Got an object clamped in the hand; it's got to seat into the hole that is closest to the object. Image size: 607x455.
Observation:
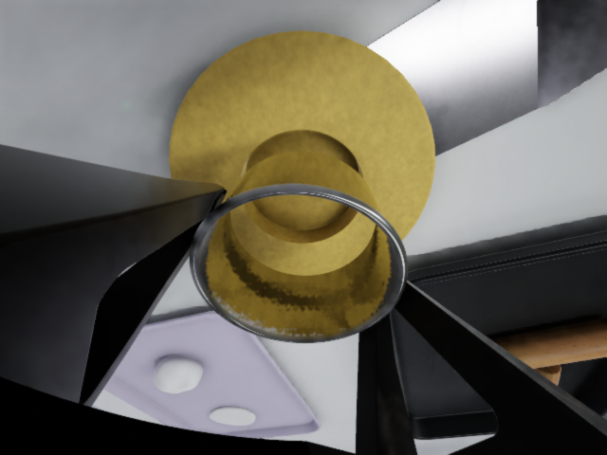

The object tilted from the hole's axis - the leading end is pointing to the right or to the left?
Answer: right
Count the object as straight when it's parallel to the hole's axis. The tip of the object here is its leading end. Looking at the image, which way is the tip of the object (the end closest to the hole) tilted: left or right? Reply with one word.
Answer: right
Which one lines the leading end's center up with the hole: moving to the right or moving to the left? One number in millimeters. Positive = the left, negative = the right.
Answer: 0.6
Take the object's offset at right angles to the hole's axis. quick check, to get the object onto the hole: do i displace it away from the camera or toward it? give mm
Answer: toward the camera, 1.0 mm
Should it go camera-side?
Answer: Yes.
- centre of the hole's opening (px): [301, 194]
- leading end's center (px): [302, 224]
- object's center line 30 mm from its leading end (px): [298, 272]
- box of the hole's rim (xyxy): [239, 130, 364, 243]
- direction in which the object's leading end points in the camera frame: [0.05, -0.57, 0.82]
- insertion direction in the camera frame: [0.01, -0.56, 0.83]
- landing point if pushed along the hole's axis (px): [303, 196]
